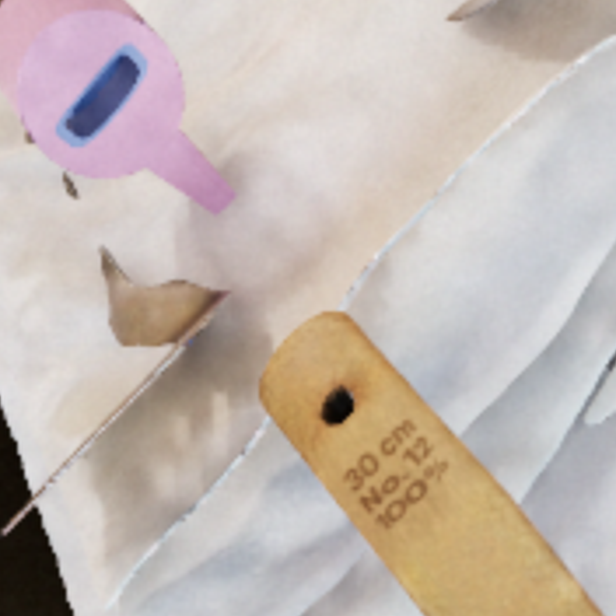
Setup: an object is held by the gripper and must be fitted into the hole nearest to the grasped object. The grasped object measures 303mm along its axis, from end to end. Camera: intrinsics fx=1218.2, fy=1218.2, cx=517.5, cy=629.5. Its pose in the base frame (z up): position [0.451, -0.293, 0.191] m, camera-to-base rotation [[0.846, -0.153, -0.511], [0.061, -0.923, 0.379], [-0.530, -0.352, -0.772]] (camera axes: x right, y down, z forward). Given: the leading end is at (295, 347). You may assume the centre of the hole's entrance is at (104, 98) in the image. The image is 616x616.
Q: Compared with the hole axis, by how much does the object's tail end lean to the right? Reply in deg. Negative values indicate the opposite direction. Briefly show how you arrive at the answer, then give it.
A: Leading end at (295, 347)
50 mm back along its center line: (439, 521)
If it were straight, that would be at (416, 504)
The difference has a component of 23.7 px to the right
At about 6.12 px/mm, that's 23.7 / 6.12 = 3.9 mm
Its tail end leans asin(3.9 / 50) = 4° that way, so its leading end points to the left
Final answer: 4
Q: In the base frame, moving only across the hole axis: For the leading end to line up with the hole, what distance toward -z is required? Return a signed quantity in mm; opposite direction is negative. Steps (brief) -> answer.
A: Move to the right ≈ -0.2 mm, along [0.62, 0.50, -0.60]
Move toward the bottom of the picture ≈ -0.4 mm, along [-0.47, -0.38, -0.80]
z: -0.2 × -0.6 + -0.4 × -0.8 = 0.4 mm
Final answer: -0.4
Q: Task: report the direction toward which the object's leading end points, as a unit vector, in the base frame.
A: [-0.62, 0.77, 0.13]
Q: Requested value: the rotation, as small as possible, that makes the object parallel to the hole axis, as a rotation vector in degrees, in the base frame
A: [-6, -5, 0]
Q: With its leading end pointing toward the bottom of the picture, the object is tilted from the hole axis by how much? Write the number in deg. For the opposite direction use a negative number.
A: -6
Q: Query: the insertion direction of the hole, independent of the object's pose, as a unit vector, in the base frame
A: [-0.63, 0.78, 0.00]
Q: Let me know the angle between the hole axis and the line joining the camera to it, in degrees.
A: 23°
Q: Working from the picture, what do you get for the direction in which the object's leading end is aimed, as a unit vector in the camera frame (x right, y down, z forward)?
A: [-0.55, -0.67, 0.51]
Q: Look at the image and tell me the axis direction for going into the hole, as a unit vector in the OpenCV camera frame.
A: [-0.48, -0.62, 0.62]
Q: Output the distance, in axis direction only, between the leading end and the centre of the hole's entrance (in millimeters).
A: 124.6 mm
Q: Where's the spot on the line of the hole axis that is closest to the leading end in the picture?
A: (294, 346)
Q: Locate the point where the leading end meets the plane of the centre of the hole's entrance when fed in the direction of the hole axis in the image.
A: (105, 99)
